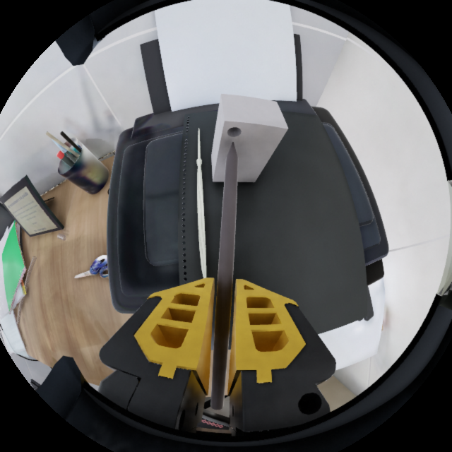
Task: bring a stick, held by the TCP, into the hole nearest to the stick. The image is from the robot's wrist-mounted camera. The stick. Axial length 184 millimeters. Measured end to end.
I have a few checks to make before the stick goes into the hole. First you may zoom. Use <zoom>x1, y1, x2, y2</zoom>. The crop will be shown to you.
<zoom>200, 80, 300, 180</zoom>
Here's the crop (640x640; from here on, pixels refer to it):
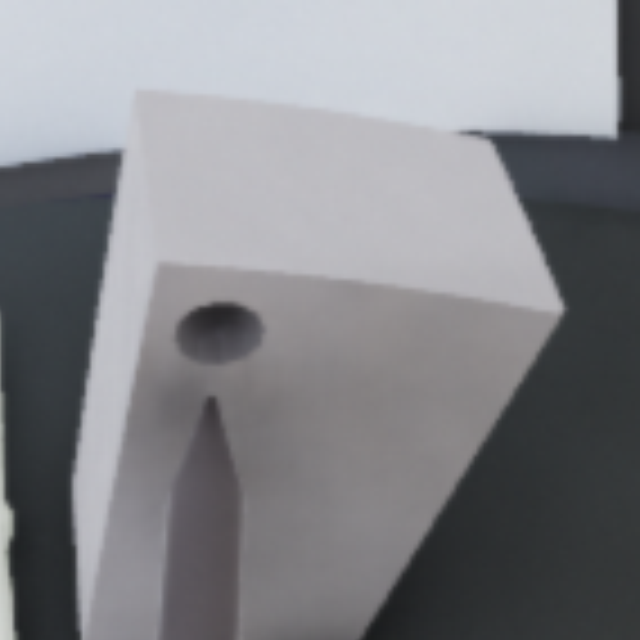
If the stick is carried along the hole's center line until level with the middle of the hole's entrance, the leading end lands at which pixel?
(209, 386)
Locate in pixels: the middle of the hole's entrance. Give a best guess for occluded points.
(219, 334)
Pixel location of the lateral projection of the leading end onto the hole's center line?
(221, 344)
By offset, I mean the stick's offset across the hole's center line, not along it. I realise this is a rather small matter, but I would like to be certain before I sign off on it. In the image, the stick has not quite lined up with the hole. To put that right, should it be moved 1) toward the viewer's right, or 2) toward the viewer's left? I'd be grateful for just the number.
1
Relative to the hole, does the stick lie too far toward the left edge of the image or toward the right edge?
It lies too far toward the left edge.
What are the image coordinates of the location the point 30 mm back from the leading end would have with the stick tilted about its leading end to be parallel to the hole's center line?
(241, 617)
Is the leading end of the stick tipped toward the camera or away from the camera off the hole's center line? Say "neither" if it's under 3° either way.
neither
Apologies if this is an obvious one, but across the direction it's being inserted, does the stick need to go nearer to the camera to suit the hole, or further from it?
nearer
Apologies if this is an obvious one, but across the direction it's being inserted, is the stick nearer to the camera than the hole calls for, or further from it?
further
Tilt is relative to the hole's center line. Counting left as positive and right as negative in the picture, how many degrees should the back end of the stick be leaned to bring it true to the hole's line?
-8°
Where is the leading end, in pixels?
(211, 397)
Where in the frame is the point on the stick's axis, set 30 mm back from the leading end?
(199, 617)
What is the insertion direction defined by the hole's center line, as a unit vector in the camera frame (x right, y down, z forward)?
[-0.08, -0.97, 0.25]
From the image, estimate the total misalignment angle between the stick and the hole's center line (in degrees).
8°
